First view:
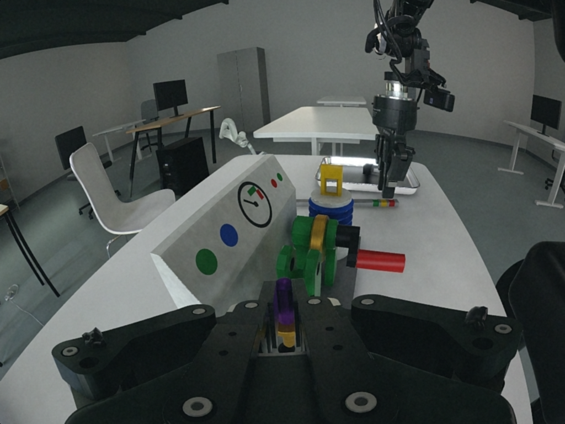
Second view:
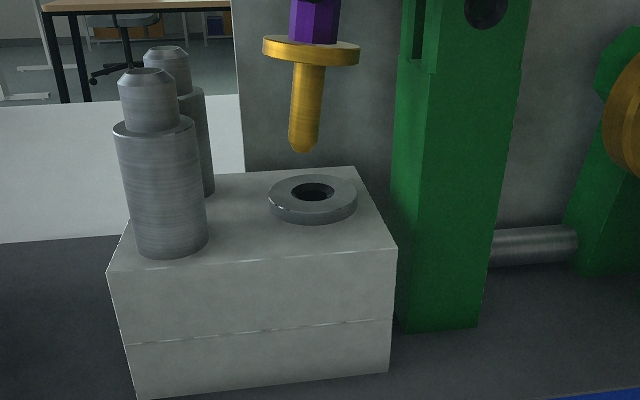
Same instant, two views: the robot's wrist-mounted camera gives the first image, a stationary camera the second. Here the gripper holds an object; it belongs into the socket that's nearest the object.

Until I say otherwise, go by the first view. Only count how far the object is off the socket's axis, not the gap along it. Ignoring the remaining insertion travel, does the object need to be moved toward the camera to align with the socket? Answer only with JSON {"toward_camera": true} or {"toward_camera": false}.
{"toward_camera": false}

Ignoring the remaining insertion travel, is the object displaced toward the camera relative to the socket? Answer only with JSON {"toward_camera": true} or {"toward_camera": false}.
{"toward_camera": true}

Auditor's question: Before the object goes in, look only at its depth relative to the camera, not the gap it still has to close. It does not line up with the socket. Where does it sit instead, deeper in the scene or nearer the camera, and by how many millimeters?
Nearer the camera, 4.7 mm

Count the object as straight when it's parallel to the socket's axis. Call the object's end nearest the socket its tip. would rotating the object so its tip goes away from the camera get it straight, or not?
yes

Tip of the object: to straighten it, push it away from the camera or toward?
Away

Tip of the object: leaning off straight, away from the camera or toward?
Toward

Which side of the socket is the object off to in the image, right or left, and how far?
Right, 2.5 mm
